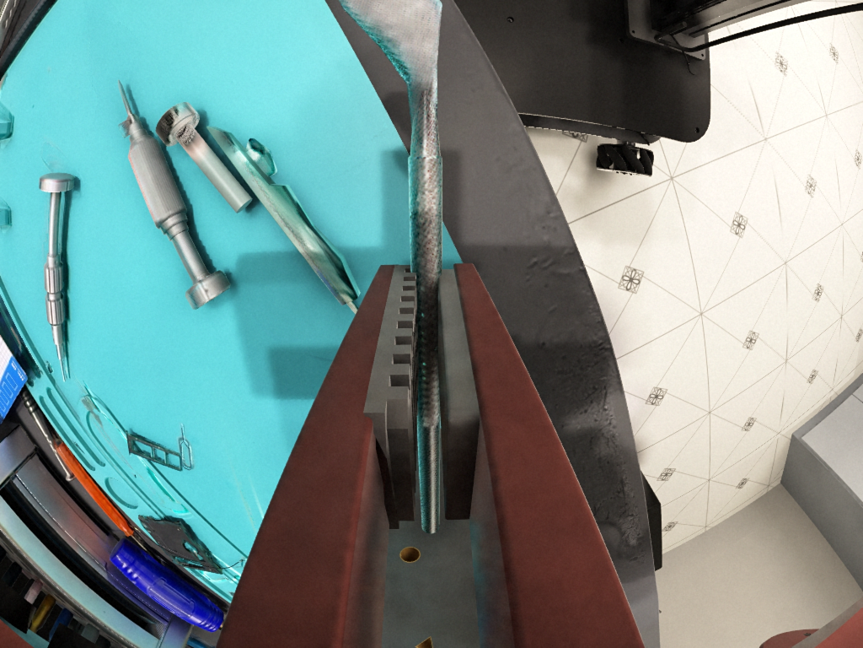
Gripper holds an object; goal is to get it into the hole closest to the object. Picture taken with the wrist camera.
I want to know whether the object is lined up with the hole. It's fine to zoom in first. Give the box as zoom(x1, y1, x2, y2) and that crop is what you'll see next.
zoom(350, 440, 510, 600)
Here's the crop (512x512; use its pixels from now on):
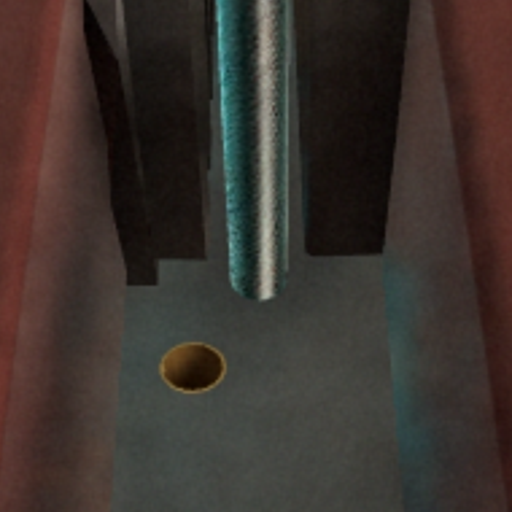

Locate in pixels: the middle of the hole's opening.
(192, 367)

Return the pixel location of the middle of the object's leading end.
(258, 281)

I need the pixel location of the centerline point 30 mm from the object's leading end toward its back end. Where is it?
(255, 81)

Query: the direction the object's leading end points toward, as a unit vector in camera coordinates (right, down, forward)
[0.01, 0.88, 0.47]

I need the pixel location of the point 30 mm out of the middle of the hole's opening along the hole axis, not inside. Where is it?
(172, 182)

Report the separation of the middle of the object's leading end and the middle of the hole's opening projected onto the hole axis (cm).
1.5 cm

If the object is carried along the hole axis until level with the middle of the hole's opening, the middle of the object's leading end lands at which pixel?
(262, 366)

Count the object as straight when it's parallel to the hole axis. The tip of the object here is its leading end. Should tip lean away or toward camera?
toward

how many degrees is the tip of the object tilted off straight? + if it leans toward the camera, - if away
-6°
